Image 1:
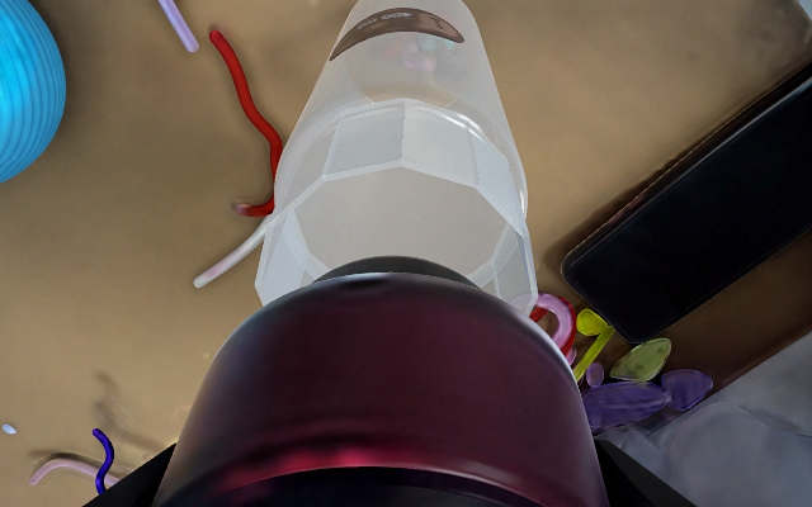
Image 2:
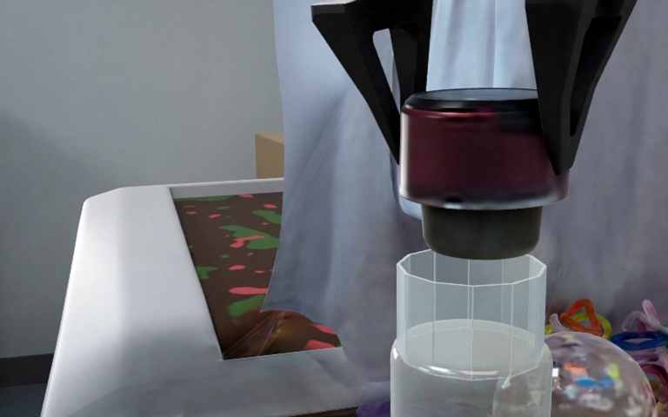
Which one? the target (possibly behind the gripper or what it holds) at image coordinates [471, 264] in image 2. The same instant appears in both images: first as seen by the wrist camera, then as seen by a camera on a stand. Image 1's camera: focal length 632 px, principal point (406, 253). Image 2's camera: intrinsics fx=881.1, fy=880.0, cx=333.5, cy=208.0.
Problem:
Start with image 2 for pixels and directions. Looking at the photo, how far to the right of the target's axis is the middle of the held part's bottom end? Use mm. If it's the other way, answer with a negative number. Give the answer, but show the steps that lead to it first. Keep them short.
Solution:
Leading end at (480, 246), target at (471, 264)
Gap along the axis ≈ 5.8 mm
Pushed straight in, it lands at (480, 259)
Its miss has a component of 8.9 px to the right
Scale that way ≈ 2.39 px/mm
Offset = 8.9 / 2.39 = 3.7 mm
Answer: 3.7
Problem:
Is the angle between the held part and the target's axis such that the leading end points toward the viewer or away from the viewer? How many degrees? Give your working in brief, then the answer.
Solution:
If it were straight, the held part would be seen about 76° from end-on
It's seen about 75° from end-on
Its tail end leans 76 - 75 = 1° toward the viewer, so its leading end points away from the viewer
Answer: Away, 1 degree
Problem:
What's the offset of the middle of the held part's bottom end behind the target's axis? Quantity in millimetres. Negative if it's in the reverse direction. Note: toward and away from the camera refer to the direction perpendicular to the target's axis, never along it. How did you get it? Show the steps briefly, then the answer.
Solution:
Image 2: leading end at (480, 246), target at (471, 264)
Image 1: leading end at (396, 340), target at (396, 291)
Let g be the gap along the axis, d the offset away from image 2's camera, and s the offset to the right in image 2
s ≈ 3.7 mm
In image 2 it looks 7.8 mm out along the axis: 0.96 g + 0.27 d = 7.8
In image 1 it looks 10.7 mm out along the axis: 0.58 g + 0.71 d + 0.39 s = 10.7
Solving: g = 5.8 mm, d = 8.3 mm
Answer: 8.3
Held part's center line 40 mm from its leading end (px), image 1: (387, 495)
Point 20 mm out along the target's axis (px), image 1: (392, 351)
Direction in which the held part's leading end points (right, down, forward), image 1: [0.02, -0.52, 0.85]
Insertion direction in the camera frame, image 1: [0.02, -0.53, 0.85]
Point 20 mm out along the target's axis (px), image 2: (471, 218)
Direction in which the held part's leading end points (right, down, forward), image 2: [0.02, 0.98, 0.21]
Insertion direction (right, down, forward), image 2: [0.02, 0.98, 0.21]
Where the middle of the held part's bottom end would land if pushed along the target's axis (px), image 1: (397, 324)
